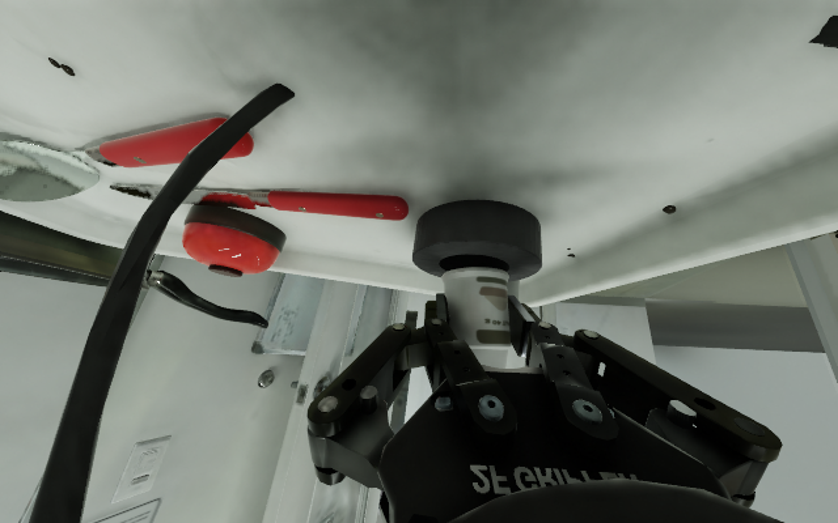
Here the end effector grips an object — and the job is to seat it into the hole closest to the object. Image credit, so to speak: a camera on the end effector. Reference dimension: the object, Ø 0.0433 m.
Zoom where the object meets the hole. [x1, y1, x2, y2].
[390, 220, 570, 400]
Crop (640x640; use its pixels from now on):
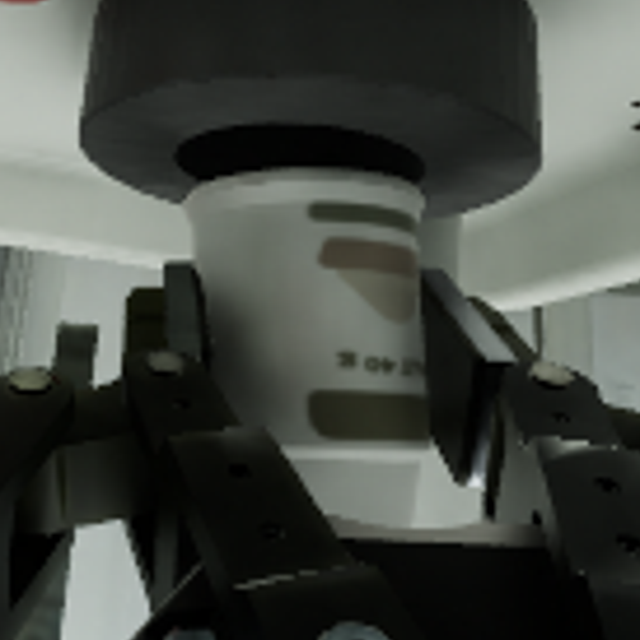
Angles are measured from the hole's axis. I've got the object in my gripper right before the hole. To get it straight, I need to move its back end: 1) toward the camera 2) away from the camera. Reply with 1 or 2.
1
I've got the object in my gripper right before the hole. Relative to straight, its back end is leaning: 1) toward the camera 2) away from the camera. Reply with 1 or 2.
2
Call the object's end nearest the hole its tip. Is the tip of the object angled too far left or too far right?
Too far left
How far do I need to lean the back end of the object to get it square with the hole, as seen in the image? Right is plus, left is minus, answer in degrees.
-5.3°
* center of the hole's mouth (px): (296, 167)
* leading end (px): (300, 199)
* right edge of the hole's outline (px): (424, 175)
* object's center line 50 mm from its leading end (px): (312, 483)
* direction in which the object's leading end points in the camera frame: [0.03, -0.95, 0.30]
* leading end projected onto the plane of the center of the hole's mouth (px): (301, 168)
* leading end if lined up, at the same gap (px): (294, 198)
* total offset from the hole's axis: 1 mm
